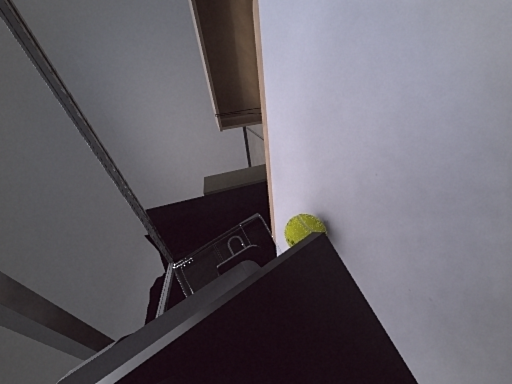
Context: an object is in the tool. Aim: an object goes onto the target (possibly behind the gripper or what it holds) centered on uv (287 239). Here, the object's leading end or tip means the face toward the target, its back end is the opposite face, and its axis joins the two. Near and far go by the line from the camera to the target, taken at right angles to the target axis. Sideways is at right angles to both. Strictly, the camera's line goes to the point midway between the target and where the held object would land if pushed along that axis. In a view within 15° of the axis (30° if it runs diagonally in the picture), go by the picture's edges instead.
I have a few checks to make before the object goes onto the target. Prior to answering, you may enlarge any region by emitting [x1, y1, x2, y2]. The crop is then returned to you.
[200, 204, 380, 384]
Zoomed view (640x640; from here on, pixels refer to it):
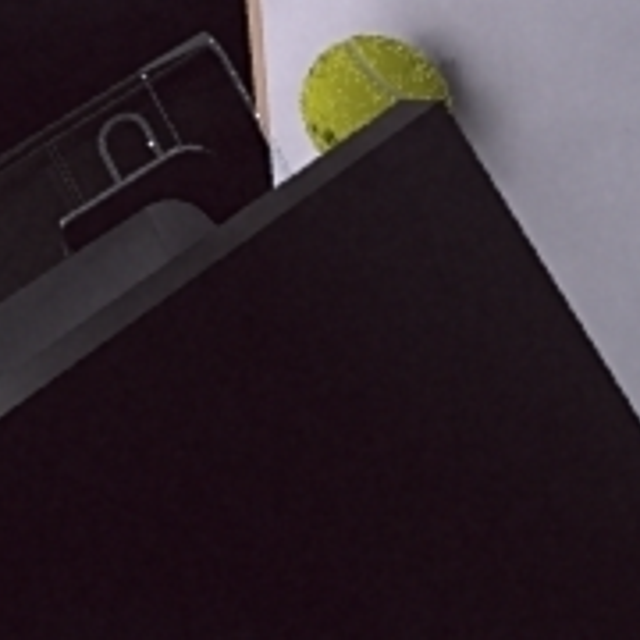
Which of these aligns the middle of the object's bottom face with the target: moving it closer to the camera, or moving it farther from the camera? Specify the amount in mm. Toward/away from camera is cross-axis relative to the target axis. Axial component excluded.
Can't tell exactly from this view: probably between 7.0 mm closer and 17.0 mm farther. A closer look or another angle would help.
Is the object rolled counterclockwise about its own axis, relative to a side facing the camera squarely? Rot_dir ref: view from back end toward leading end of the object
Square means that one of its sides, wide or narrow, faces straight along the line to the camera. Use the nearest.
No
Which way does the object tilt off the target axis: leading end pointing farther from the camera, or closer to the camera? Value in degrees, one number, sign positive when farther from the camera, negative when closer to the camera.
0
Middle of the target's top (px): (309, 125)
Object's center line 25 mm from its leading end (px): (162, 188)
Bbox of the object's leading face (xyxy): [139, 26, 449, 446]
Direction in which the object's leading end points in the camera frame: [0.85, -0.46, 0.26]
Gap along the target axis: 47.4 mm
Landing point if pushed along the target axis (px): (311, 124)
